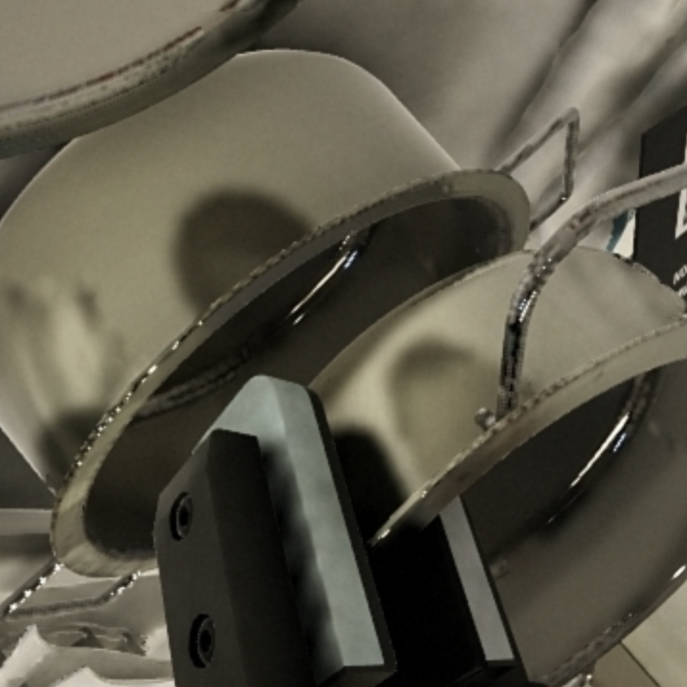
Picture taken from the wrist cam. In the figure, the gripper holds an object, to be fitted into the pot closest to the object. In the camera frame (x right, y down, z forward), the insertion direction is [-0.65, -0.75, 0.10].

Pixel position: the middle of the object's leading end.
(460, 456)
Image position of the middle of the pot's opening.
(321, 396)
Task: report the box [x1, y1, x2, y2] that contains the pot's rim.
[86, 199, 508, 559]
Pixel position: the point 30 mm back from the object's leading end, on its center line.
(564, 580)
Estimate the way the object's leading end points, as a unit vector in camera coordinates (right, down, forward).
[-0.56, -0.68, 0.48]
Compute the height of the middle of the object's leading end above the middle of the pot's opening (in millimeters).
25 mm
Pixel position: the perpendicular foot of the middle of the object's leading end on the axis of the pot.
(410, 501)
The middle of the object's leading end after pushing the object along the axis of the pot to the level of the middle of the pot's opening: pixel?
(369, 351)
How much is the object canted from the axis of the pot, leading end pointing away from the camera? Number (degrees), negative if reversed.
23.0
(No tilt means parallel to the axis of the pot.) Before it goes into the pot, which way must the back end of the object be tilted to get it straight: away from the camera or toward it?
The back end must be tilted 23.0° away from the camera.
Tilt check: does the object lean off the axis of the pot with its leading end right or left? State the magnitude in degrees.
Right, 1.6°
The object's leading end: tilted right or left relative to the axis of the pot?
Right
